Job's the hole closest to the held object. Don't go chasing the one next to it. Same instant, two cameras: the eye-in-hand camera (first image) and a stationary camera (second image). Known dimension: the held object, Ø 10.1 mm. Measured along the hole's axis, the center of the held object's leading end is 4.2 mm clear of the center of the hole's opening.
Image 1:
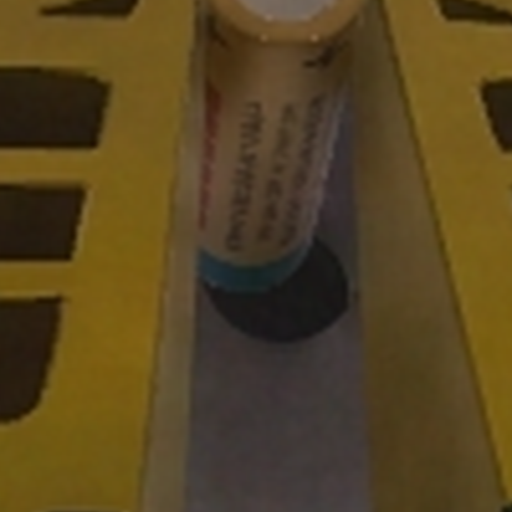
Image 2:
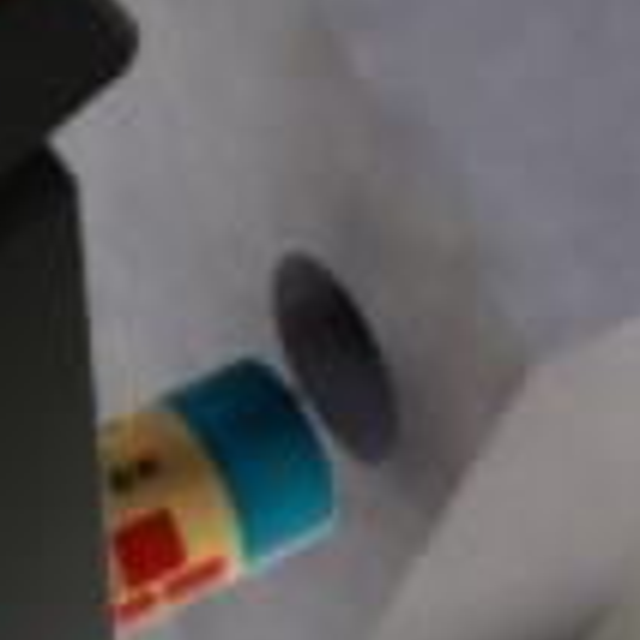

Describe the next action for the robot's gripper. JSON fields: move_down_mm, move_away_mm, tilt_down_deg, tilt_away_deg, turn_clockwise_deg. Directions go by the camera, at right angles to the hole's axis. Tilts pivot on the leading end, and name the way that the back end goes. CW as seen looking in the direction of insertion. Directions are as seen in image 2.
{"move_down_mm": -3.0, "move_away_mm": 1.1, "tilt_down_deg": -1, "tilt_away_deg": -3, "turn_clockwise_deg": 0}
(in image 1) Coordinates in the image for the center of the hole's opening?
[281, 257]
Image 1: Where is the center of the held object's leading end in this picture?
[242, 226]
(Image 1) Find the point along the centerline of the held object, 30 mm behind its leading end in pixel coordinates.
[272, 52]
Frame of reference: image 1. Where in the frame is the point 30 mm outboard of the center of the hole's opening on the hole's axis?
[306, 119]
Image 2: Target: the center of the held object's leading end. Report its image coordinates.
[297, 438]
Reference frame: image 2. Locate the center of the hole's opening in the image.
[334, 359]
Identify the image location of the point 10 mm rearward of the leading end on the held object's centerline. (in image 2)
[128, 519]
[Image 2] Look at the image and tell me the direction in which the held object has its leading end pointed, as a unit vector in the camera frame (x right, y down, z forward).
[0.83, -0.41, 0.38]
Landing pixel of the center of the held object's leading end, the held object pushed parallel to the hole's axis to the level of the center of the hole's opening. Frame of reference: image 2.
[365, 408]
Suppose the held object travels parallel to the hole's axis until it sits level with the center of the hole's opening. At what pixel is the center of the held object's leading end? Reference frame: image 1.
[240, 243]
